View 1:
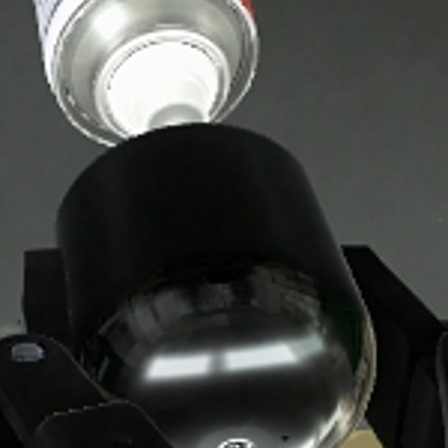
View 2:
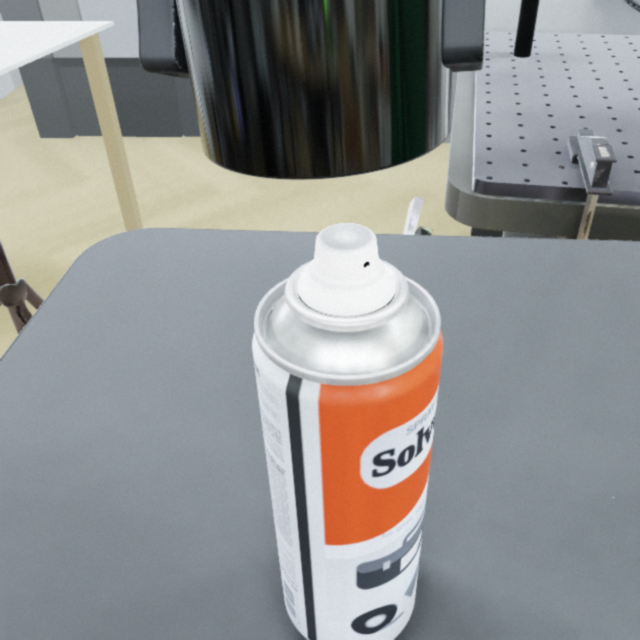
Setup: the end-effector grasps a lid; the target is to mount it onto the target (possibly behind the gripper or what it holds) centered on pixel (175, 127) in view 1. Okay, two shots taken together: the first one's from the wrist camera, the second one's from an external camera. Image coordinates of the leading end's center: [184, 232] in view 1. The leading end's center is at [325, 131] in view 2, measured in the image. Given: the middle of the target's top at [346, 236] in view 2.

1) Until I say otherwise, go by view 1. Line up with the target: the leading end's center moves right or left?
Right
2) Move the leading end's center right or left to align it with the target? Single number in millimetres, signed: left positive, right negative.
-4.8
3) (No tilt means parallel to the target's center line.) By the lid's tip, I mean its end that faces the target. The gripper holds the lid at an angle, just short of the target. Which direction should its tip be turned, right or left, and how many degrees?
Left, 2 degrees
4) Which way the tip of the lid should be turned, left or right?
It should be turned to the left.
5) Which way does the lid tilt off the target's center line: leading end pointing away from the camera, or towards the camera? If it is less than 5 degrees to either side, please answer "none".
none
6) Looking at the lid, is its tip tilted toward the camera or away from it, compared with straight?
away
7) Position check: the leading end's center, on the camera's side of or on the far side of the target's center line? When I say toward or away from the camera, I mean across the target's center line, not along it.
Far side
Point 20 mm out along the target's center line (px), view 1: [194, 185]
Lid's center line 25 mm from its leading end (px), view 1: [205, 322]
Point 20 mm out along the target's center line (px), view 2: [345, 160]
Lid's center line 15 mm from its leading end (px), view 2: [319, 58]
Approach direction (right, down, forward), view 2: [0.03, 0.79, 0.61]
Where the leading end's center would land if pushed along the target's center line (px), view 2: [328, 245]
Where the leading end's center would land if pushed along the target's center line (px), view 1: [158, 146]
